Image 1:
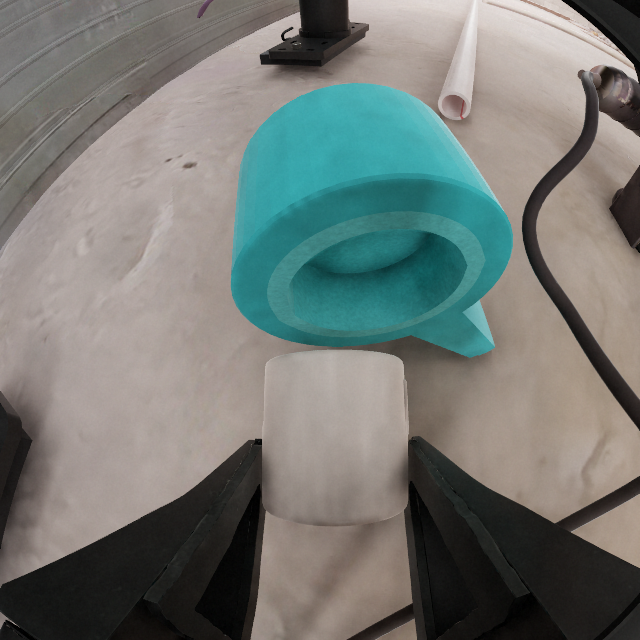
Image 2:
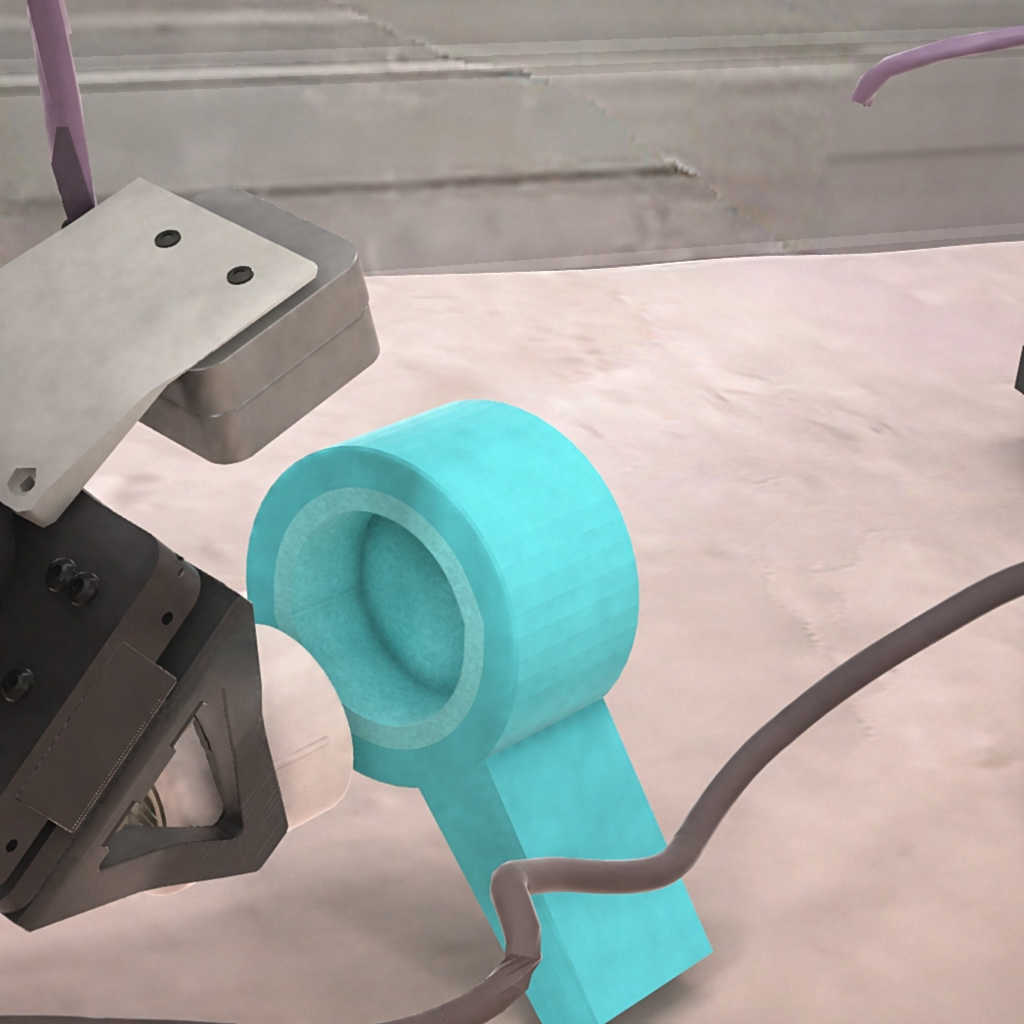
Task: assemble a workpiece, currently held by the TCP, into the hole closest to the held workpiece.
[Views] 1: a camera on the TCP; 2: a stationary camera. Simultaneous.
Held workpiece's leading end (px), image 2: [287, 716]
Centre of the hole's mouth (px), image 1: [378, 291]
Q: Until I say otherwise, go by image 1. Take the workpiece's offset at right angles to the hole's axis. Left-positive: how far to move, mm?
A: -15.5 mm
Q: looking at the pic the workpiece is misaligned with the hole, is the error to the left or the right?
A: to the left
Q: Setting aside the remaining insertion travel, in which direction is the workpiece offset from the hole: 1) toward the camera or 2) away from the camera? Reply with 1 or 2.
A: 2
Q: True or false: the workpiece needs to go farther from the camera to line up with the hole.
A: False
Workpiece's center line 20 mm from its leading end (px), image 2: [212, 754]
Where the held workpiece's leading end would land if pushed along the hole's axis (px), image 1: [330, 336]
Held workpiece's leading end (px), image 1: [334, 364]
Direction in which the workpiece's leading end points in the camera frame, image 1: [0.00, -0.95, 0.32]
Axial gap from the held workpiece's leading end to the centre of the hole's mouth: 9.4 mm
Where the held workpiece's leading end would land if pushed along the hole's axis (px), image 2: [317, 702]
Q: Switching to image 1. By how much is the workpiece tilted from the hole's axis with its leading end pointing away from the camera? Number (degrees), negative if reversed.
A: -7
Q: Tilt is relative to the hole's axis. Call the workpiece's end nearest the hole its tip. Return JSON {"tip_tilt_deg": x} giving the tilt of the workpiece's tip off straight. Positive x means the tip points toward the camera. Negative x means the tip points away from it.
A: {"tip_tilt_deg": 7}
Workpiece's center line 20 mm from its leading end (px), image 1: [334, 430]
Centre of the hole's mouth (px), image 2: [376, 619]
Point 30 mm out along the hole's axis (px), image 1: [403, 410]
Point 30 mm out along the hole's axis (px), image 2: [276, 663]
